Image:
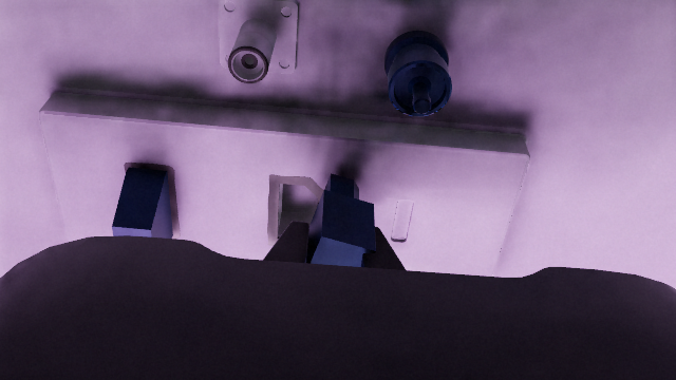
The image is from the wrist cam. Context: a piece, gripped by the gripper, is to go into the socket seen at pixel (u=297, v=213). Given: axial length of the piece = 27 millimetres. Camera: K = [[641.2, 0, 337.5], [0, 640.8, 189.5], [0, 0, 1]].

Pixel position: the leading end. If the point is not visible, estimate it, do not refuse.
(335, 203)
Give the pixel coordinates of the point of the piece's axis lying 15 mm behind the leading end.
(334, 242)
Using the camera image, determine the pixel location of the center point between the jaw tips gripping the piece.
(327, 240)
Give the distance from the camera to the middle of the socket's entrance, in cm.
16.6 cm
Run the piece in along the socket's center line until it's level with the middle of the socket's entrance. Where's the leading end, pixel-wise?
(335, 198)
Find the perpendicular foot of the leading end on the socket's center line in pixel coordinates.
(296, 218)
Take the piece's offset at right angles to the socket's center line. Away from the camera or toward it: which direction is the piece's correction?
Away from the camera.
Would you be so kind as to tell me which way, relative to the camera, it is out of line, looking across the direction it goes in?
Toward the camera
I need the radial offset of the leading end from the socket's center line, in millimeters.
11.3
